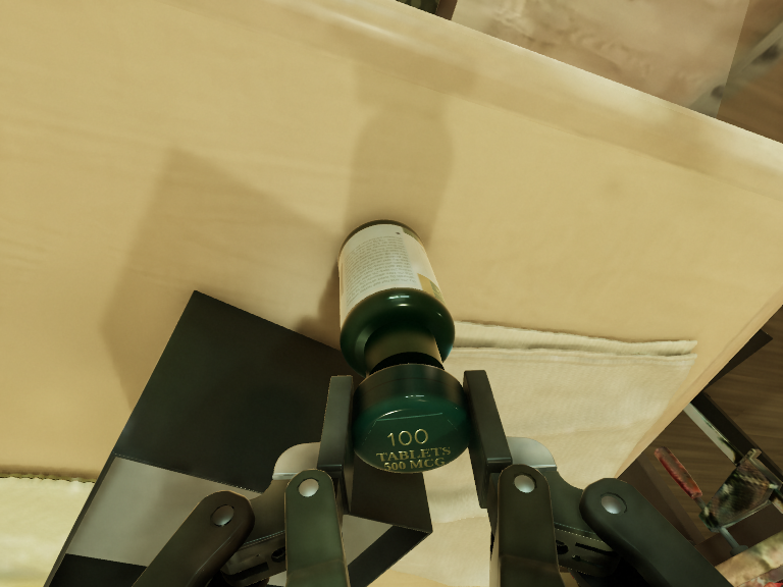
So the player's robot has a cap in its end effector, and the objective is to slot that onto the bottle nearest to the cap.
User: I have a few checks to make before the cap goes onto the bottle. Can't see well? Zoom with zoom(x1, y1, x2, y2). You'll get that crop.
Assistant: zoom(320, 300, 500, 480)
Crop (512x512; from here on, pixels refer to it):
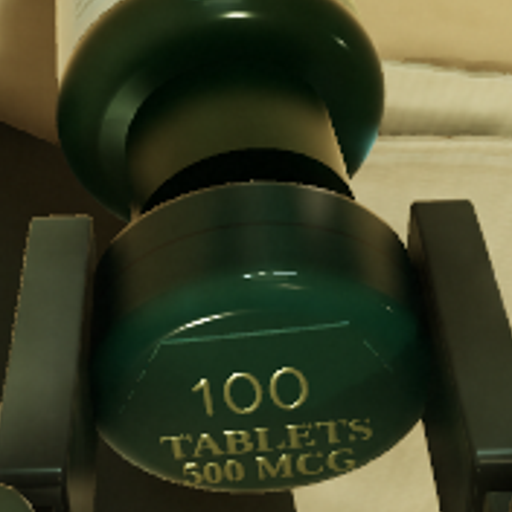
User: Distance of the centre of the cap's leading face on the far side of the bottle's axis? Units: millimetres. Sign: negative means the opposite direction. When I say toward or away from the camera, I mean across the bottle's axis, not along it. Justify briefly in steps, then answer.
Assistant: Leading end at x=252, y=291, bottle at x=246, y=233
Gap along the axis ≈ 15.4 mm
Pushed straight on, it lands at x=234, y=202
Its miss has a component of 32.5 px towards the camera
Scale that way ≈ 5.28 px/mm
Offset = 32.5 / 5.28 = 6.2 mm
=> -6.2
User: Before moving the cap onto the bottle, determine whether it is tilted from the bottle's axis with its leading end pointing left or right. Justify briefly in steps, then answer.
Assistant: Leading end at x=252, y=291
10 mm back along its center line: x=258, y=361
If it were straight, that would be at x=265, y=358
The difference has a component of 6.7 px left
At about 8.72 px/mm, that's 6.7 / 8.72 = 0.8 mm
Its tail end leans asin(0.8 / 10) = 5° that way, so its leading end points right
=> right
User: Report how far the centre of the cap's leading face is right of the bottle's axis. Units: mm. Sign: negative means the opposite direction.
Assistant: -0.8
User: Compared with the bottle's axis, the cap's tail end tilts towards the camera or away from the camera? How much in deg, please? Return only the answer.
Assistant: away, 1°
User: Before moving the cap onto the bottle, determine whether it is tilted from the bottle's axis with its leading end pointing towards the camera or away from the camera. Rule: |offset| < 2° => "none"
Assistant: none
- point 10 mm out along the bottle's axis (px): x=258, y=289
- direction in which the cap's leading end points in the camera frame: [-0.04, -0.58, 0.81]
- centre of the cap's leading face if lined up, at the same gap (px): x=264, y=323
